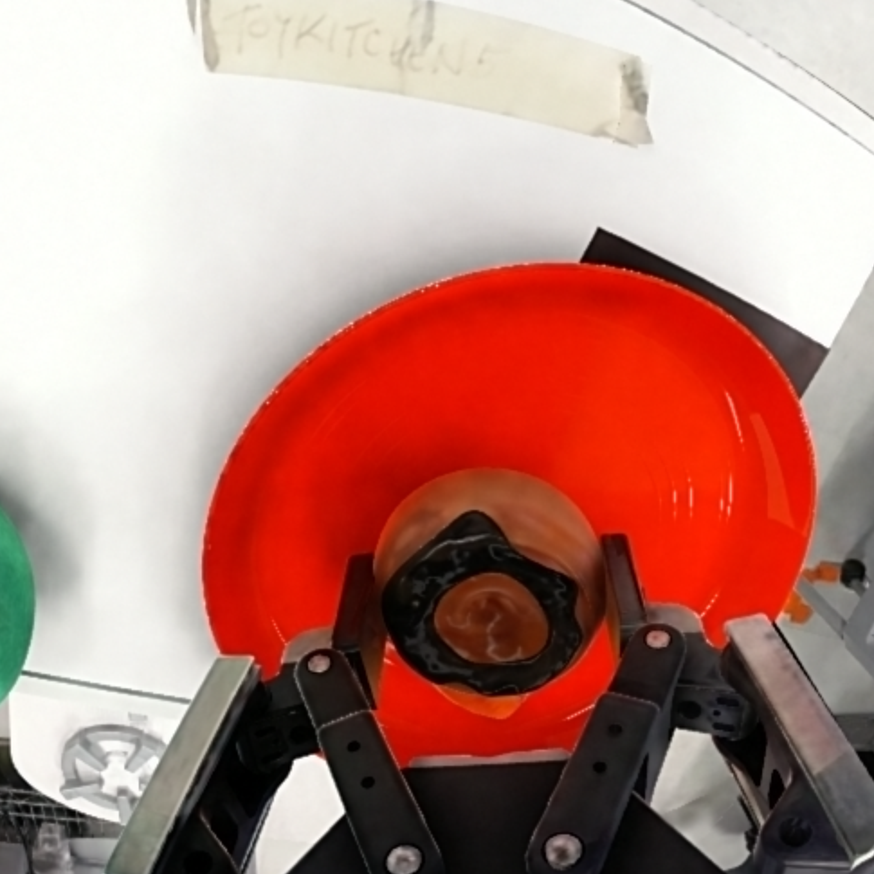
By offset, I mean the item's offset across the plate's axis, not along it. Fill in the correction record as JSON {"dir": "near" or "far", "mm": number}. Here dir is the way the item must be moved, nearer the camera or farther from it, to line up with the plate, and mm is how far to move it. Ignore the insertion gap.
{"dir": "far", "mm": 16.6}

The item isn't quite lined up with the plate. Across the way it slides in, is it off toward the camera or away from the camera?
toward

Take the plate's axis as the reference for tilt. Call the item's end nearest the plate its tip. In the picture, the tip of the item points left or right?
right

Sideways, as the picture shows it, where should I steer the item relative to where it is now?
Further right

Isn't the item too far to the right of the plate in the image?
No
